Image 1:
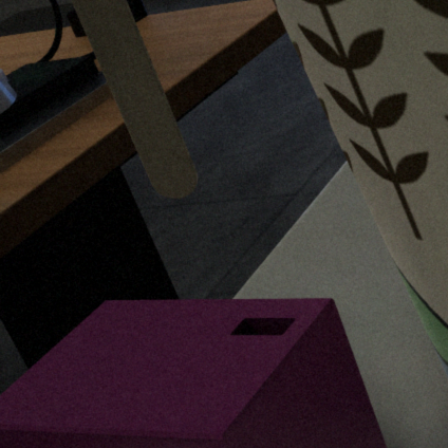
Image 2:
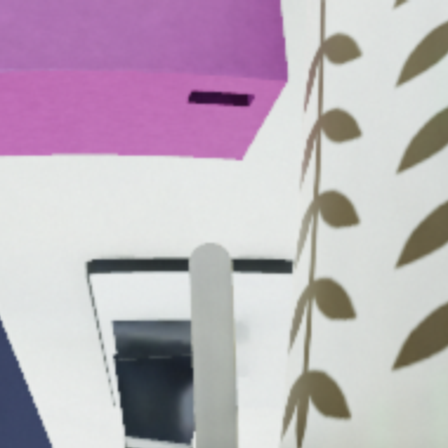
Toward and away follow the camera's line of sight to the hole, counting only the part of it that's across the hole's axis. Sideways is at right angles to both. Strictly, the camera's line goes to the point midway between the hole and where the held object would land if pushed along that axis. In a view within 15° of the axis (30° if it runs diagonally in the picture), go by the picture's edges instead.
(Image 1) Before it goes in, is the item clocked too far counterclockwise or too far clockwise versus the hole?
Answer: counterclockwise

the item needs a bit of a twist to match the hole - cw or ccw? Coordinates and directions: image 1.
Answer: cw

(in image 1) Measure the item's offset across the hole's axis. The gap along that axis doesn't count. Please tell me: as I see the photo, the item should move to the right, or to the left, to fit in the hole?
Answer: To the right

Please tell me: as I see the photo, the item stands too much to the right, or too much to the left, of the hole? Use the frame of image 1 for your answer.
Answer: Too much to the left

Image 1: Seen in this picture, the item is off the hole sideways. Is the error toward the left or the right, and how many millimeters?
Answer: Toward the left, 4 mm
